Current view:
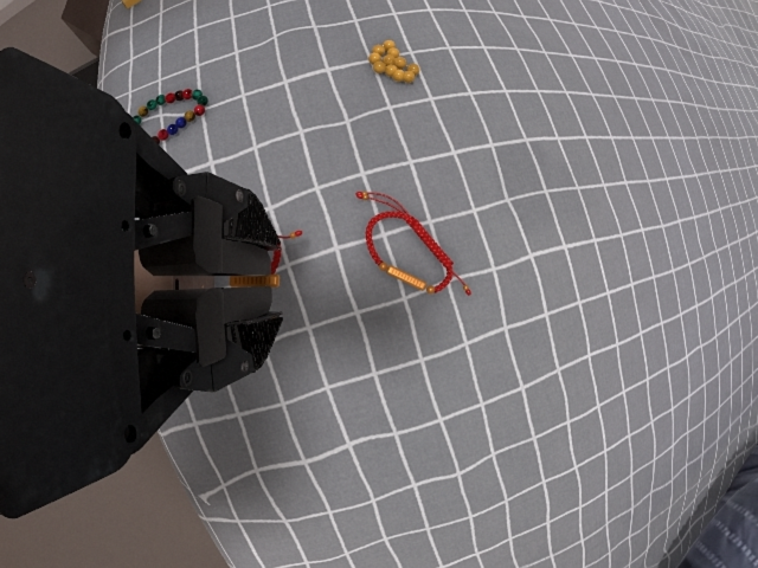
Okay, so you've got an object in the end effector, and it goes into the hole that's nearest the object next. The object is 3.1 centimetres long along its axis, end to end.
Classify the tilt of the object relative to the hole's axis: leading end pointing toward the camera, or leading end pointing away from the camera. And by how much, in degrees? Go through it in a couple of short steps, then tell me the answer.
If it were straight, the object would be seen about 74° from end-on
It's seen about 63° from end-on
Its back end leans 74 - 63 = 11° toward the camera, so its leading end points away from the camera
So: Away, 11°
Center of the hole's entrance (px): [177, 285]
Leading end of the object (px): [230, 280]
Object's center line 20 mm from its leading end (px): [261, 280]
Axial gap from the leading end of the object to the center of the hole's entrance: 34.0 mm
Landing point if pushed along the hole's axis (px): [177, 281]
